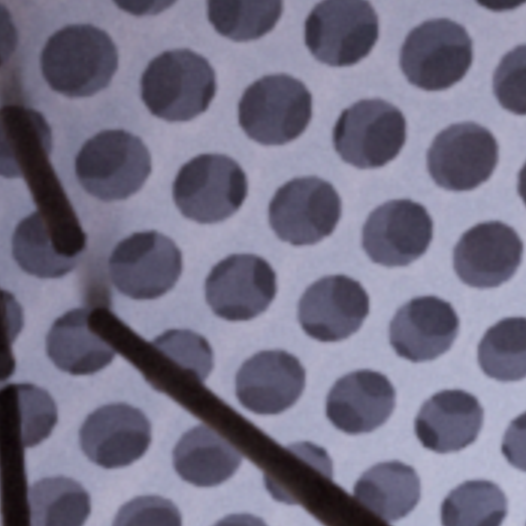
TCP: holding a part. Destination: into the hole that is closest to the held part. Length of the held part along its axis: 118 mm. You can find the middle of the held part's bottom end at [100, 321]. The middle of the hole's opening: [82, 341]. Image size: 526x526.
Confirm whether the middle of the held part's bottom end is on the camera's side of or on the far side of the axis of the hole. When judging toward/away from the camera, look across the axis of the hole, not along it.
camera's side

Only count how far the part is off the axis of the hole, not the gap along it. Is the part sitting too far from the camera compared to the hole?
No

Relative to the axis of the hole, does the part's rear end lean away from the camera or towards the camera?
towards

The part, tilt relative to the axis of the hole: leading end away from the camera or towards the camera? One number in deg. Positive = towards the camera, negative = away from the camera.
-9

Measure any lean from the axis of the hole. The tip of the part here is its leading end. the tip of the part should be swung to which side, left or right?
right

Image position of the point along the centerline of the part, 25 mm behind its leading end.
[162, 370]

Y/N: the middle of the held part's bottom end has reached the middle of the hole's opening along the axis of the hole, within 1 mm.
yes

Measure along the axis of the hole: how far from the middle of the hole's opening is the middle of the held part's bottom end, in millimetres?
1 mm

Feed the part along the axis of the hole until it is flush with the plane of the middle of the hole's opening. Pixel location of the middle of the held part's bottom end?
[99, 318]
